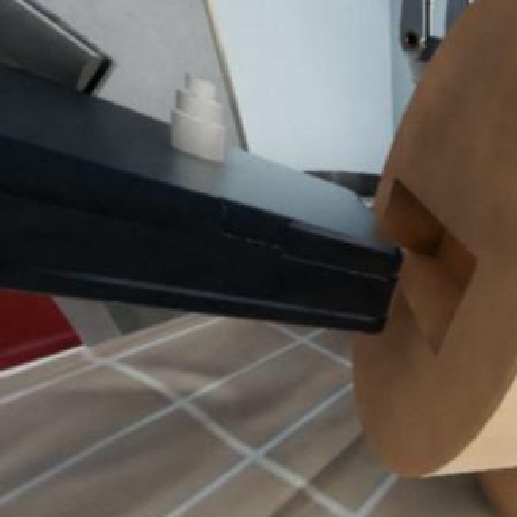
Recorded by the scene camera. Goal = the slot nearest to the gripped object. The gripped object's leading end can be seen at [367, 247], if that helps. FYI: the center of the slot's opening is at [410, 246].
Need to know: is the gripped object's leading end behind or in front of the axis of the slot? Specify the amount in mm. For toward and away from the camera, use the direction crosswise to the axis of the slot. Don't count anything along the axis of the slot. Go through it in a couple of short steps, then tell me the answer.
Leading end at [367, 247], slot at [410, 246]
Gap along the axis ≈ 6.9 mm
Pushed straight in, it lands at [398, 256]
Its miss has a component of 9.6 px away from the viewer
Scale that way ≈ 1.4 px/mm
Offset = 9.6 / 1.4 = 6.9 mm
Answer: Behind, 6.9 mm

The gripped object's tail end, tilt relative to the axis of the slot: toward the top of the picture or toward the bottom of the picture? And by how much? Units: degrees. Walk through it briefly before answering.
Leading end at [367, 247]
30 mm back along its center line: [179, 195]
If it were straight, that would be at [180, 189]
The difference has a component of 6.0 px toward the bottom of the picture
At about 6.18 px/mm, that's 6.0 / 6.18 = 1.0 mm
Its tail end leans asin(1.0 / 30) = 2° that way, so its leading end points toward the top of the picture
Answer: Down, 2°

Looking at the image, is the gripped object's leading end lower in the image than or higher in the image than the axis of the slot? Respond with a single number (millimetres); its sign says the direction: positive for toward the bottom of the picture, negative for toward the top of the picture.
3.1

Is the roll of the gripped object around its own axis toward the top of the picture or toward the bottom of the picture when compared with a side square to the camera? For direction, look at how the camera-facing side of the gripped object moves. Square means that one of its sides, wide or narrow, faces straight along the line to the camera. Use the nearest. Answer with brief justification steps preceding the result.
Across its leading end, its midline runs from [360, 278] to [375, 213]
Square to the camera, that would run from [361, 280] to [373, 212]
So it's rolled about 13° toward the bottom of the picture
Answer: Down

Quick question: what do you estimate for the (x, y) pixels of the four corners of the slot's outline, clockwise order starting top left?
[395, 176], [478, 260], [435, 358], [376, 238]

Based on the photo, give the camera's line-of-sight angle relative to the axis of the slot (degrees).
72°

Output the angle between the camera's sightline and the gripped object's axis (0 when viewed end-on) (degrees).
78°

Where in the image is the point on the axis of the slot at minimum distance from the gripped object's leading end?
[378, 235]
